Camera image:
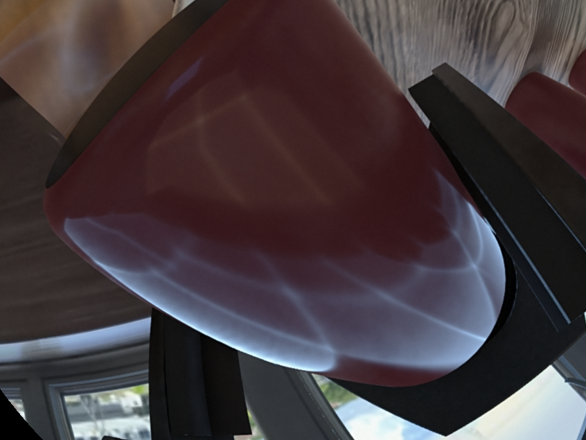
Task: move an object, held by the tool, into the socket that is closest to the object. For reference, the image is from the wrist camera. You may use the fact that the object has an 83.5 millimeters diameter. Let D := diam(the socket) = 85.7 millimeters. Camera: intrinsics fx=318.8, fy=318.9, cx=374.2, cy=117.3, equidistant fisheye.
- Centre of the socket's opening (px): (425, 285)
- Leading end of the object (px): (396, 282)
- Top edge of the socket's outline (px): (431, 201)
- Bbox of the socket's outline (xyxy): [345, 201, 516, 370]
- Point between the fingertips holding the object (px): (296, 152)
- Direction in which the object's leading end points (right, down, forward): [0.41, 0.66, 0.63]
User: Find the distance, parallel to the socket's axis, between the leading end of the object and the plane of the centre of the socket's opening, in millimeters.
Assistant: Hard to tell from nearly end-on: roughly 16 to 33 mm. A look from the side would settle it.
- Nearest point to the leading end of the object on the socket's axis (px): (405, 284)
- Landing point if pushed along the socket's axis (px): (418, 284)
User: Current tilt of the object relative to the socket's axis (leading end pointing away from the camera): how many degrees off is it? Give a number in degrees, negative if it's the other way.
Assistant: -3
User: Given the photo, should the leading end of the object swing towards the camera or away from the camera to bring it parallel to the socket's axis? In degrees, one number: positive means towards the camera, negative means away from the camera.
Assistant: -3
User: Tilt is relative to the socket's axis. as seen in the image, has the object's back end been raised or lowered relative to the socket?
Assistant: it's been raised.
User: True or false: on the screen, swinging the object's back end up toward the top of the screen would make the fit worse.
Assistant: True
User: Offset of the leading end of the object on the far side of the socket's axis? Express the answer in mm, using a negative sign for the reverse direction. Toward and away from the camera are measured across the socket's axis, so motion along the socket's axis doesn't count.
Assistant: 3.7
